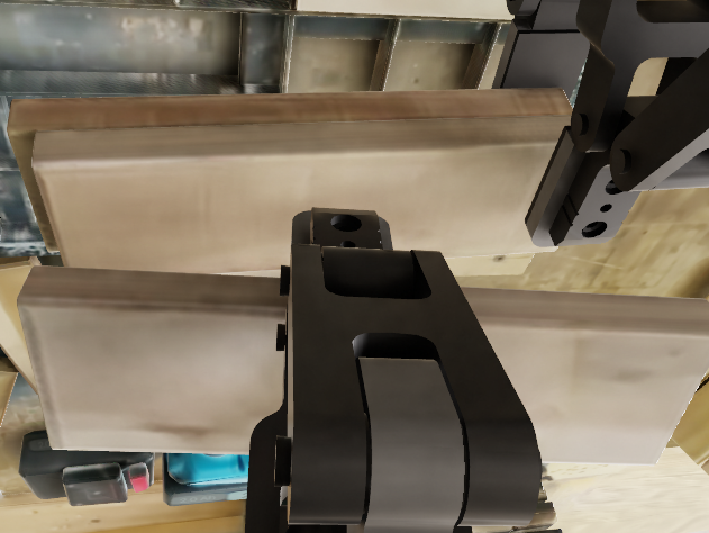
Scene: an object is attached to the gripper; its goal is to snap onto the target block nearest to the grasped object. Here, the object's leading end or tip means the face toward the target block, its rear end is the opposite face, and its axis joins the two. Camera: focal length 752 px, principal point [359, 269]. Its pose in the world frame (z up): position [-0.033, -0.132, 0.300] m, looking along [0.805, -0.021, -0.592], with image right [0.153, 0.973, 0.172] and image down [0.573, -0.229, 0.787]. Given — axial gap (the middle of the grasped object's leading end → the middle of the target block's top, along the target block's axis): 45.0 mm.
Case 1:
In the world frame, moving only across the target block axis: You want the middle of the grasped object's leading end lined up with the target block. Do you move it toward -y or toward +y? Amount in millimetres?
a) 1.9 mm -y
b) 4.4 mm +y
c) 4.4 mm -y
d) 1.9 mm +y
a
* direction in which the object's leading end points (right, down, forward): [-0.04, -0.62, 0.78]
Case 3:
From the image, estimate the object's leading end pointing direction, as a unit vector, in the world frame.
[0.27, 0.08, -0.96]
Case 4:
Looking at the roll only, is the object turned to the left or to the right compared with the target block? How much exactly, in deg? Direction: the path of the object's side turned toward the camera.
right, 1°
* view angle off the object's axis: 45°
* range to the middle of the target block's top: 20.5 cm
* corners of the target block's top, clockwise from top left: [28, 164], [613, 141], [557, 253], [68, 287]
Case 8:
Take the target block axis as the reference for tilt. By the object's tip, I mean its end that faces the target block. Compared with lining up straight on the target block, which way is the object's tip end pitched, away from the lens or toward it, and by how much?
Away from the lens, 16°
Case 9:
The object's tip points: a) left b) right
b
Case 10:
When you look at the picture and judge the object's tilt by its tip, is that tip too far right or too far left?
The tip is too far right.
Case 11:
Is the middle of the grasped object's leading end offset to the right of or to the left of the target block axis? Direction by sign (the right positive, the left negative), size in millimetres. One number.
2.0
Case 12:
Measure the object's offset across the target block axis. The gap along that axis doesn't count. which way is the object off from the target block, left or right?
right
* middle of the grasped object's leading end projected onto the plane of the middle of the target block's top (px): [342, 214]
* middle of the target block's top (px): [335, 215]
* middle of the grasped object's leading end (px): [372, 356]
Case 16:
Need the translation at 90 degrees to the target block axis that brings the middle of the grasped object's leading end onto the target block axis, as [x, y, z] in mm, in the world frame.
[-0.3, -1.9, 0.0]
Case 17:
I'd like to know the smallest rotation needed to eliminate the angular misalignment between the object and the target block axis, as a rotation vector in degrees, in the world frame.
[-5, 16, 0]
